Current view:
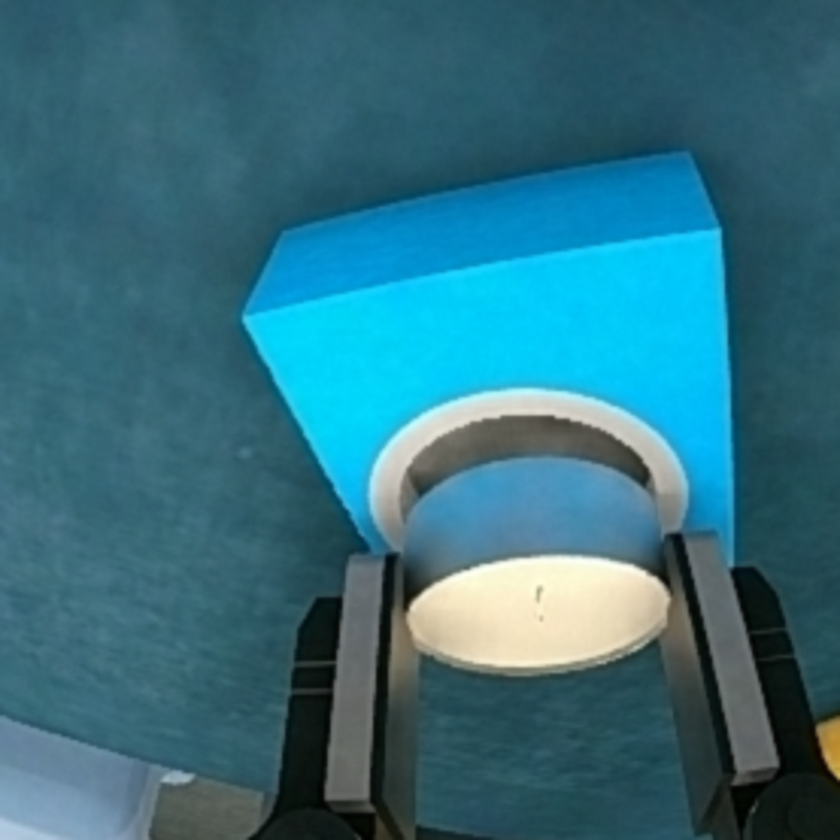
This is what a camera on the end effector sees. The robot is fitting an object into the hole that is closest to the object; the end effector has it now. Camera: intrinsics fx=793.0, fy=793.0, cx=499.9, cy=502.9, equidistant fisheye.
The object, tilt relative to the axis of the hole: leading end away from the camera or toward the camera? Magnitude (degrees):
toward, 7°
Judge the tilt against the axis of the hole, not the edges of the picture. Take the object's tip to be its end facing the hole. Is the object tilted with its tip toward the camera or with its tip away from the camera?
It's tilted 7° with its tip toward the camera.
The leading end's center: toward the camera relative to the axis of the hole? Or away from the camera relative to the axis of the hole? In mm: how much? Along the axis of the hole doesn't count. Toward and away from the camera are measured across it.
0 mm
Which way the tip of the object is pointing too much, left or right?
It points too much to the left.
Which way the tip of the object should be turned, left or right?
It should be turned to the right.
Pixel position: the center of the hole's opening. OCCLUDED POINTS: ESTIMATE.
[528, 510]
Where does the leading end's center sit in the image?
[531, 533]
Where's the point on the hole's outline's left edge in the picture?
[399, 509]
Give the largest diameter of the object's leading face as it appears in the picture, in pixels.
254 px
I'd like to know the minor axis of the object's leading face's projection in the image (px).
137 px
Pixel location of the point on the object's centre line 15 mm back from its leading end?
[538, 623]
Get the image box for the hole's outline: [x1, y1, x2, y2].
[398, 415, 658, 584]
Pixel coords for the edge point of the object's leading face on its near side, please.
[534, 454]
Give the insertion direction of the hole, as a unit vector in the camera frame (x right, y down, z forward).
[0.03, -0.76, 0.65]
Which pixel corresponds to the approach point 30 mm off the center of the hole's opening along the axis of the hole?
[525, 686]
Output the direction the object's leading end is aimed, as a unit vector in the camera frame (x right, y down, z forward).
[-0.04, -0.82, 0.56]
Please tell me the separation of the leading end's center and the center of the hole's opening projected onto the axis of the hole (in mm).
4 mm
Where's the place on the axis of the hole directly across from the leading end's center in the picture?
[527, 532]
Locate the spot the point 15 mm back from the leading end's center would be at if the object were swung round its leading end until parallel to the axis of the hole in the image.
[530, 617]
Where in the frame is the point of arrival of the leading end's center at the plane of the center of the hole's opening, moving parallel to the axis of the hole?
[531, 511]
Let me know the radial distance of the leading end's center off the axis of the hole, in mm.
1 mm
